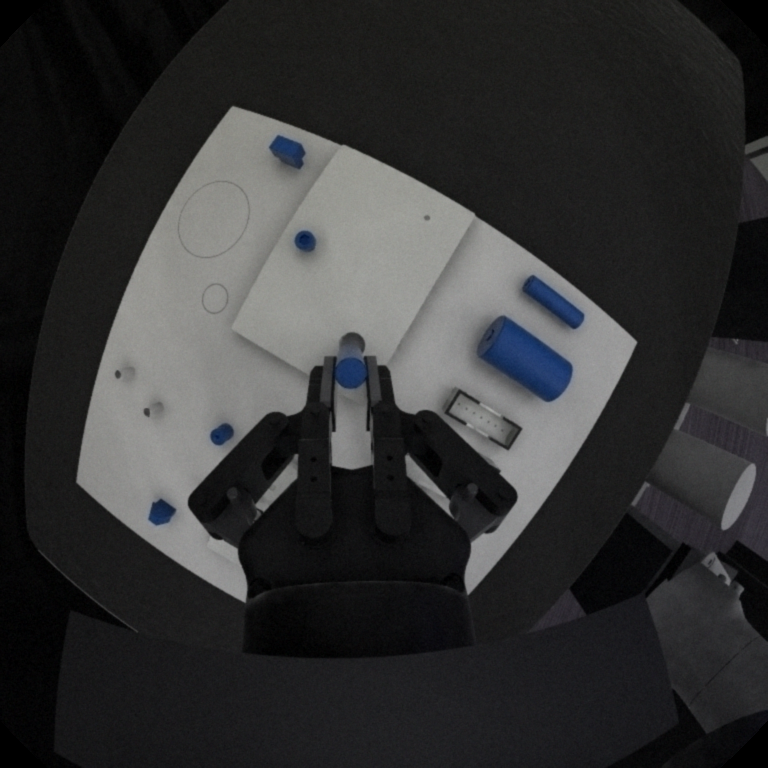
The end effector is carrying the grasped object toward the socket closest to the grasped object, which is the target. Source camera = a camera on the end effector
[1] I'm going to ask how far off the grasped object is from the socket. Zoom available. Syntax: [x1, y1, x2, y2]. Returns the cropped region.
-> [300, 310, 400, 410]
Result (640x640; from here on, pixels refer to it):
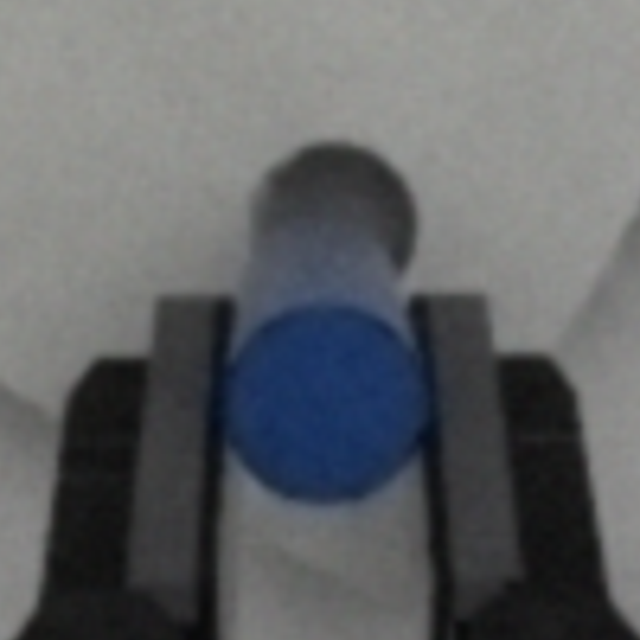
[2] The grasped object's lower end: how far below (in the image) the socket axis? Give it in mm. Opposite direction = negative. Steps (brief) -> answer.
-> Leading end at (318, 297), socket at (331, 227)
Gap along the axis ≈ 4.4 mm
Pushed straight in, it lands at (322, 294)
Its miss has a component of 66.5 px down in the image
Scale that way ≈ 10.01 px/mm
Offset = 66.5 / 10.01 = 6.6 mm
So: 6.6
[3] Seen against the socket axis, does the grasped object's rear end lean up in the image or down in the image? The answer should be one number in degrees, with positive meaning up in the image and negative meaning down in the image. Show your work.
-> Leading end at (318, 297)
30 mm back along its center line: (322, 358)
If it were straight, that would be at (285, 324)
The difference has a component of 34.3 px down in the image
At about 11.74 px/mm, that's 34.3 / 11.74 = 2.9 mm
Its rear end leans asin(2.9 / 30) = 6° that way, so its leading end points up in the image
So: -6
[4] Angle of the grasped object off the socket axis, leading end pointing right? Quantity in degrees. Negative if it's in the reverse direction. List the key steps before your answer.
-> Leading end at (318, 297)
30 mm back along its center line: (322, 358)
If it were straight, that would be at (285, 324)
The difference has a component of 36.2 px right
At about 11.73 px/mm, that's 36.2 / 11.73 = 3.1 mm
Its rear end leans asin(3.1 / 30) = 6° that way, so its leading end points left
So: -6
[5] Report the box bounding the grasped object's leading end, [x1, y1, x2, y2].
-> [237, 217, 398, 376]
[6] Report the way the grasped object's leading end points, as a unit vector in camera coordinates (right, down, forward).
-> [-0.11, -0.25, 0.96]
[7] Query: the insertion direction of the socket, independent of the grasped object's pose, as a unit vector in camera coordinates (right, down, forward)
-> [0.00, -0.15, 0.99]
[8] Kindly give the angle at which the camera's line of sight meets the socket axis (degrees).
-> 6
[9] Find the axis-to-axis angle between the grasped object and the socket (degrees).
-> 8
